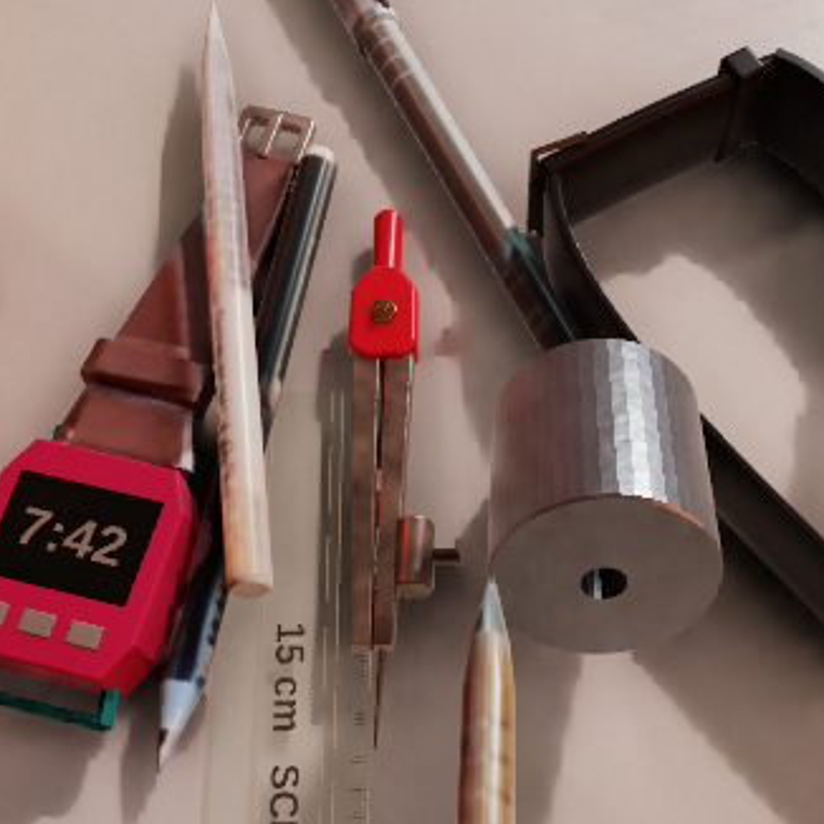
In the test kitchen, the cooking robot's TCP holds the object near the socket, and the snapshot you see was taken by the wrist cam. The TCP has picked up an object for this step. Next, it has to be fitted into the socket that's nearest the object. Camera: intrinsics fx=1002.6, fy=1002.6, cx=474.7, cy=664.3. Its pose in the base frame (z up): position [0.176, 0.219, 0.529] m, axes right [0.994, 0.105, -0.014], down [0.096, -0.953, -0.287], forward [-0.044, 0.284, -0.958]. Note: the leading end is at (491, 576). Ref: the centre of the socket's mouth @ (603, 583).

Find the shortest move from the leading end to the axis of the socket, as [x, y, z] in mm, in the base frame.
[17.4, -0.4, -4.4]

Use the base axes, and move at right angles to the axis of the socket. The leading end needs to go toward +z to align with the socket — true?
No
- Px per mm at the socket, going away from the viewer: 4.4
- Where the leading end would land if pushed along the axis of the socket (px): (491, 559)
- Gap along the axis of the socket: 3.4 mm

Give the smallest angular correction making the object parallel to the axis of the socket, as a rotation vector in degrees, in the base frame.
[-2, 0, 0]

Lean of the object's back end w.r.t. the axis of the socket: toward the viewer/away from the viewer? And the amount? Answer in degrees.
2° away

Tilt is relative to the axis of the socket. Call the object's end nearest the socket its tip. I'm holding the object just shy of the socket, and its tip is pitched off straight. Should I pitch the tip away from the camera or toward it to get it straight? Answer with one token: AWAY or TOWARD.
AWAY

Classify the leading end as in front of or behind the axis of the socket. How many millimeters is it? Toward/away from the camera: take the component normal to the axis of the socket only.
5.8 mm in front

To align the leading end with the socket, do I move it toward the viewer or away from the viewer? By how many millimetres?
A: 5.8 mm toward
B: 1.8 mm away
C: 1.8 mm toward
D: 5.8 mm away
D
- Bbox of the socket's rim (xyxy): [580, 567, 627, 598]
